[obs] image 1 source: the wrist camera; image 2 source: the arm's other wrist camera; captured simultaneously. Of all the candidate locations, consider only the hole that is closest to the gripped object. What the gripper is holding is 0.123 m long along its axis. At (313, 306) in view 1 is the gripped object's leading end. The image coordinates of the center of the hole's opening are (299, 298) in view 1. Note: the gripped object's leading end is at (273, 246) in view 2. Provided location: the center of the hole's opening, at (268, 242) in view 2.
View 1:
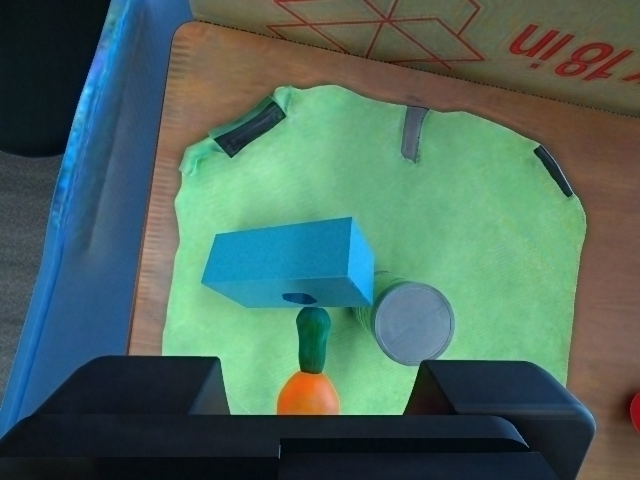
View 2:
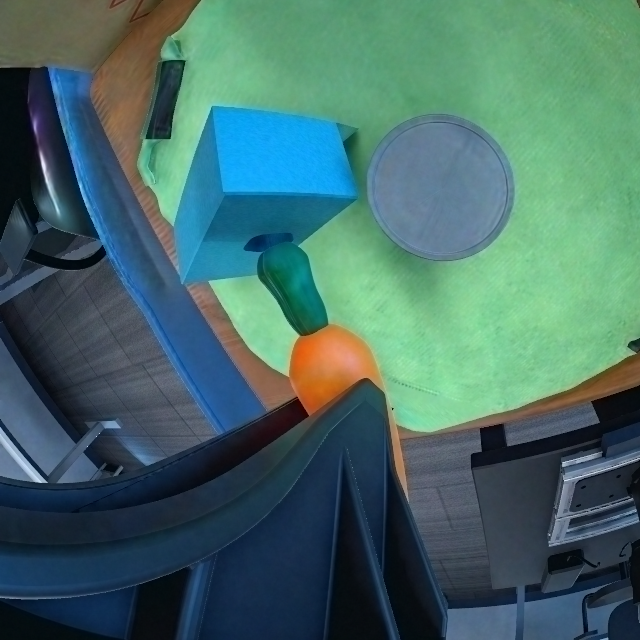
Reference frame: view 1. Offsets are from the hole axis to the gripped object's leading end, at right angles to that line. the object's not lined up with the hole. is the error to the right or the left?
to the right

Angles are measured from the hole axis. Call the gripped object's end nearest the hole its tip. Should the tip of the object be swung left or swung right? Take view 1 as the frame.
It should be swung right.

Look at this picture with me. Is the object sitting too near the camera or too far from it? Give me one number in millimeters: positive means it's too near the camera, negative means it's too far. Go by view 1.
+8.3 mm

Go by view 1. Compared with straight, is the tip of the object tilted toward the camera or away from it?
The tip is tilted 15° toward the camera.

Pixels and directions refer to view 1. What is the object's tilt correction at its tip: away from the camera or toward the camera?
The tip needs 15° away from the camera.
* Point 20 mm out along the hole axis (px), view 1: (293, 337)
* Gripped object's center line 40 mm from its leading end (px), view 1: (309, 394)
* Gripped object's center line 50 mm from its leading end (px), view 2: (337, 383)
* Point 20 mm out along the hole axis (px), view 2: (280, 295)
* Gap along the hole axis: 5.7 mm
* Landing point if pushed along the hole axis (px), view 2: (270, 230)
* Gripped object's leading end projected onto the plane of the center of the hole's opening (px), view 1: (315, 295)

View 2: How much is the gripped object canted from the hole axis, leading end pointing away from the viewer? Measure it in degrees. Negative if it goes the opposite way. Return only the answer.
-10

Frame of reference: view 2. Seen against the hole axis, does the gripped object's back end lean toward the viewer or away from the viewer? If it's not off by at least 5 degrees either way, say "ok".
Away
